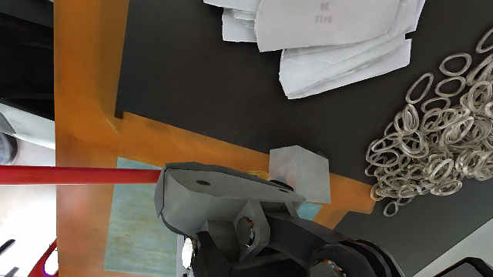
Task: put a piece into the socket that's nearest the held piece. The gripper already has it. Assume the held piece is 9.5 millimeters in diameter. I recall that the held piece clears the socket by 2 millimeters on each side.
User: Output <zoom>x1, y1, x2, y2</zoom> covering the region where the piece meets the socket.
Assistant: <zoom>210, 130, 310, 230</zoom>
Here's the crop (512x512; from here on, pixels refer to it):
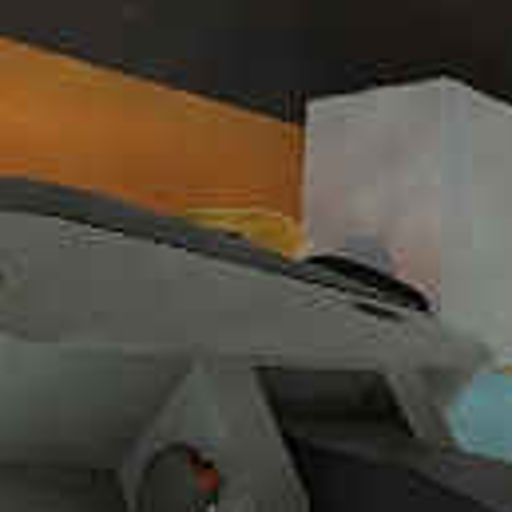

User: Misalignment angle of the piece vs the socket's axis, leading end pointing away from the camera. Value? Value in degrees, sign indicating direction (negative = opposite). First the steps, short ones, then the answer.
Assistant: If it were straight, the piece would be seen about 41° from end-on
It's seen about 40° from end-on
Its back end leans 41 - 40 = 1° towards the camera, so its leading end points away from the camera
Final answer: 1

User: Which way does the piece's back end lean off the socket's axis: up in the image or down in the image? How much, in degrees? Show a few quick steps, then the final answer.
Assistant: Leading end at (312,241)
10 mm back along its center line: (269,240)
If it were straight, that would be at (269,231)
The difference has a component of 9.0 px down in the image
At about 6.76 px/mm, that's 9.0 / 6.76 = 1.3 mm
Its back end leans asin(1.3 / 10) = 7° that way, so its leading end points up in the image
Final answer: 7° down

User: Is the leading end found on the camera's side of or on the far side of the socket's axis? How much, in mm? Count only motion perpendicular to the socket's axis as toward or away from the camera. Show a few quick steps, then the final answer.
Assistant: Leading end at (312,241), socket at (361,276)
Gap along the axis ≈ 8.2 mm
Pushed straight in, it lands at (345,248)
Its miss has a component of 19.7 px away from the camera
Scale that way ≈ 5.02 px/mm
Offset = 19.7 / 5.02 = 3.9 mm
Final answer: 3.9 mm to the far side

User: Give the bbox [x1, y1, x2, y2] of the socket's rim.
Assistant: [327, 233, 396, 320]

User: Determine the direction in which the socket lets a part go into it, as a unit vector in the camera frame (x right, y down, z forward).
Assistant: [0.74, 0.28, 0.61]

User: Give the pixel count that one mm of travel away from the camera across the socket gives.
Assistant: 5.1

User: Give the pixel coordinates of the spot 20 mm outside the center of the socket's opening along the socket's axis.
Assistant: (275,260)

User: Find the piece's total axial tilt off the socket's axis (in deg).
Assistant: 8
